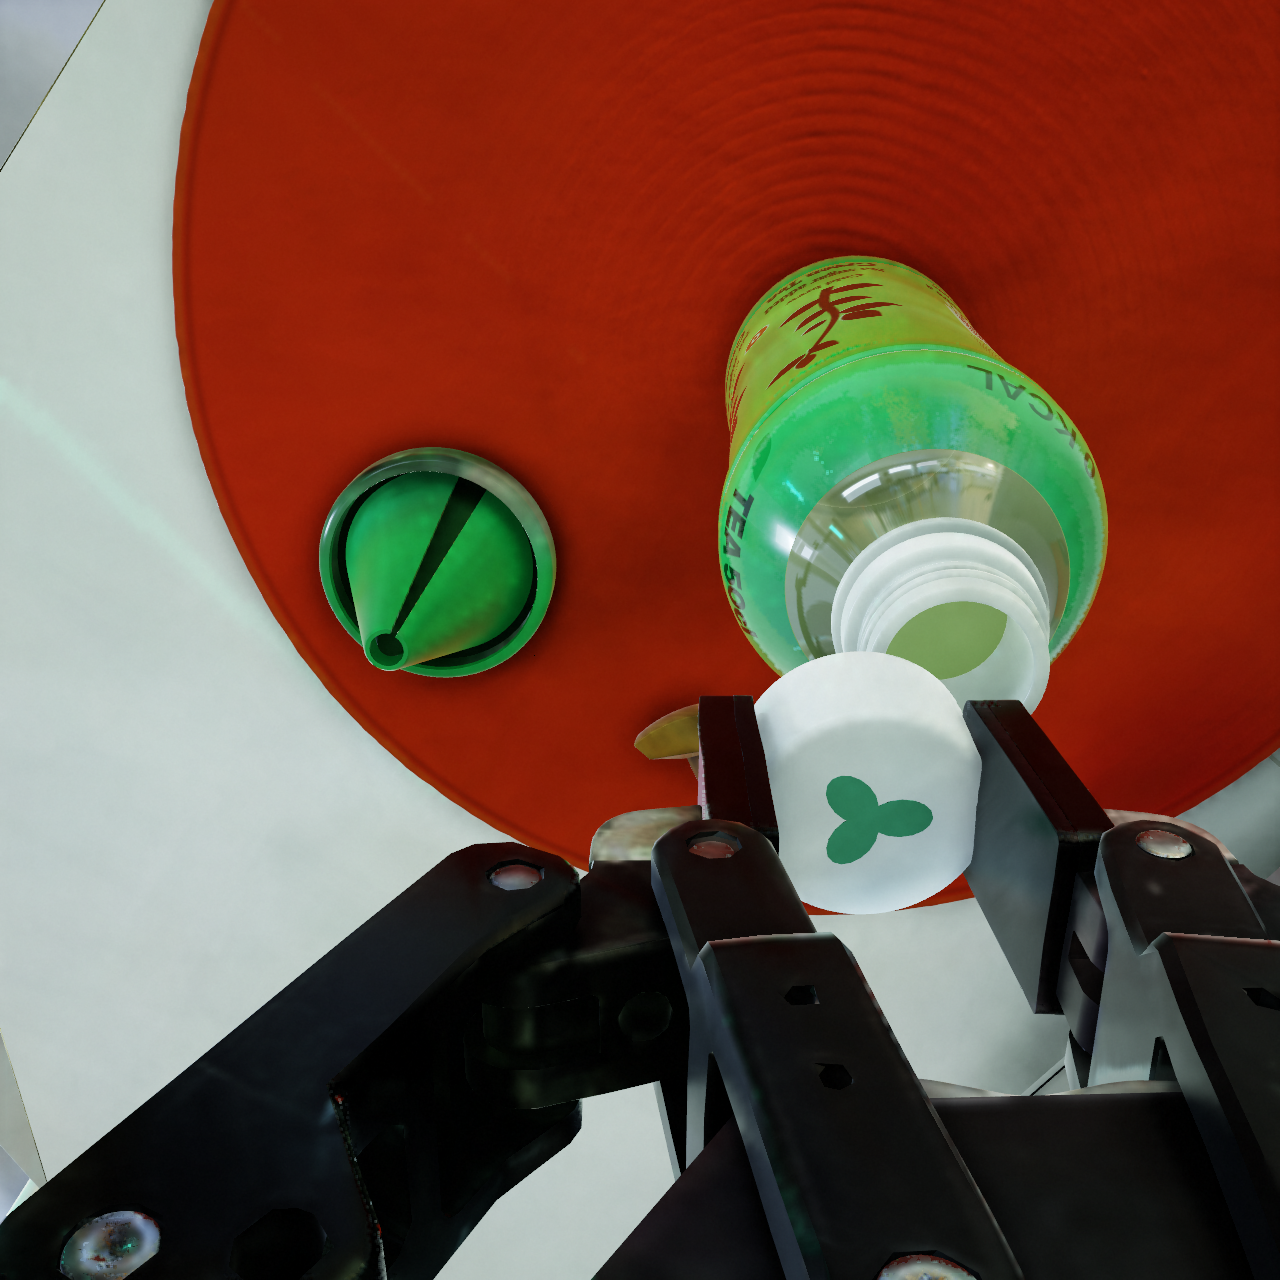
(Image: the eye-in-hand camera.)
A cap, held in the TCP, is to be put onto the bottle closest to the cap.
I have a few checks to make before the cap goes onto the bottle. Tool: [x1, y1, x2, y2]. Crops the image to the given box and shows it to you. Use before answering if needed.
[480, 340, 1160, 1020]
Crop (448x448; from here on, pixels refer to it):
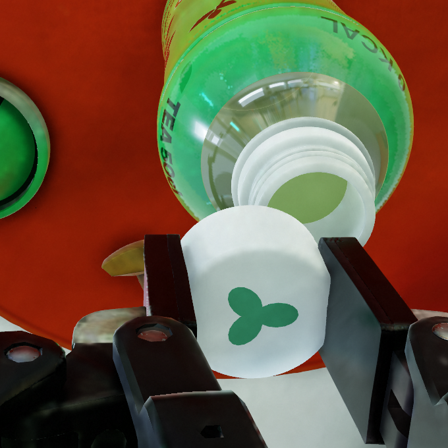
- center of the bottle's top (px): x=314, y=218
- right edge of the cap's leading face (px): x=318, y=250
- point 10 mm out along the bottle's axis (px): x=322, y=239
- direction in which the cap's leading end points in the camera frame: [0.00, -0.44, 0.90]
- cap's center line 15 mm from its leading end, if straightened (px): x=251, y=308
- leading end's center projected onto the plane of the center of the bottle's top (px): x=239, y=241
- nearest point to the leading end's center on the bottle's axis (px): x=325, y=246
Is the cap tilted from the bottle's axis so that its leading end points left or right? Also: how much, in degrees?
left, 2.9 degrees
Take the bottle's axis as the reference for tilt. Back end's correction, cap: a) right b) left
b
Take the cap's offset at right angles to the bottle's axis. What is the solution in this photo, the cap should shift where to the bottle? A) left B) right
B
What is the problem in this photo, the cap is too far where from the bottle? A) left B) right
A
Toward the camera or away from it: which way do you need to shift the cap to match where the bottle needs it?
Toward
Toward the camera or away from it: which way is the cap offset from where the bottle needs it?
Away
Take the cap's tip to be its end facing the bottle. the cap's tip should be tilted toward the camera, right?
no
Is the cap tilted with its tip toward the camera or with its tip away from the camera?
It's tilted 4.2° with its tip toward the camera.
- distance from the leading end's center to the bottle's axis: 16.6 mm
